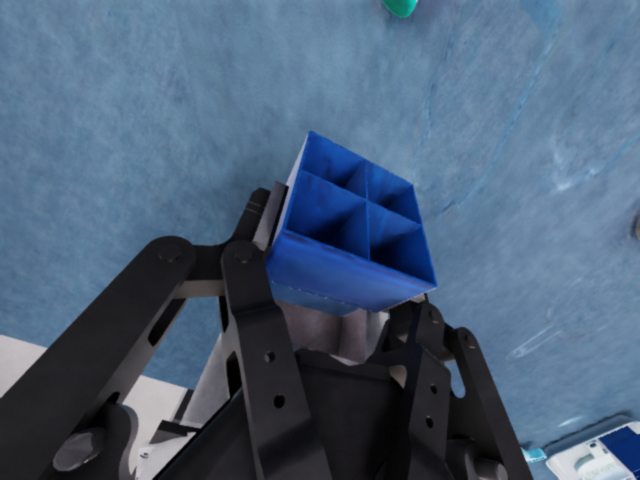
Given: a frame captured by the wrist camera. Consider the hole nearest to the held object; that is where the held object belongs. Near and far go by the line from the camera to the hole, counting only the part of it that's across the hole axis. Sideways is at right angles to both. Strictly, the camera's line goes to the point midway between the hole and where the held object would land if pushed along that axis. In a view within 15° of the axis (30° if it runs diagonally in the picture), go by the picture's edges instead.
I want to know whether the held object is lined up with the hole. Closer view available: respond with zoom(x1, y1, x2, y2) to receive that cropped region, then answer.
zoom(160, 130, 480, 450)
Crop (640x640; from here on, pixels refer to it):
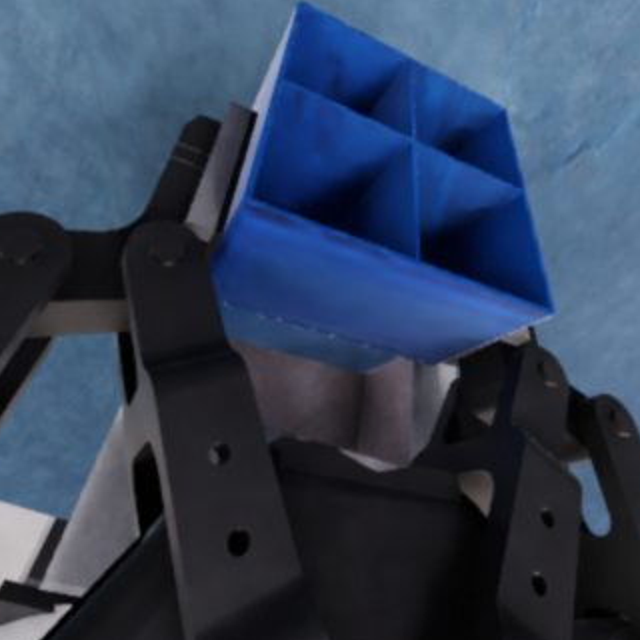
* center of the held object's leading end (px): x=304, y=262
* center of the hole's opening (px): x=324, y=324
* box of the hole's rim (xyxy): [185, 205, 416, 469]
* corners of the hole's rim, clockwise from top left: x=255, y=205, x=416, y=274, x=409, y=469, x=185, y=401
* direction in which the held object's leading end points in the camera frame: [-0.43, 0.52, 0.74]
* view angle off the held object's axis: 36.3°
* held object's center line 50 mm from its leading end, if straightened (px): x=387, y=165
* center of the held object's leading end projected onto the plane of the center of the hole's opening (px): x=300, y=267

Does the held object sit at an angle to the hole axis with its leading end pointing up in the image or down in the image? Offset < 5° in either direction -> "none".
none

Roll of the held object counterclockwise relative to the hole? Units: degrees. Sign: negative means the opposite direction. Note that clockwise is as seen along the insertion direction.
4.2

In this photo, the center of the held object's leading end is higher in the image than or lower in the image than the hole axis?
higher

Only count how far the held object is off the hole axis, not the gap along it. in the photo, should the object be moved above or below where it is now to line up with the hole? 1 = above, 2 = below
2
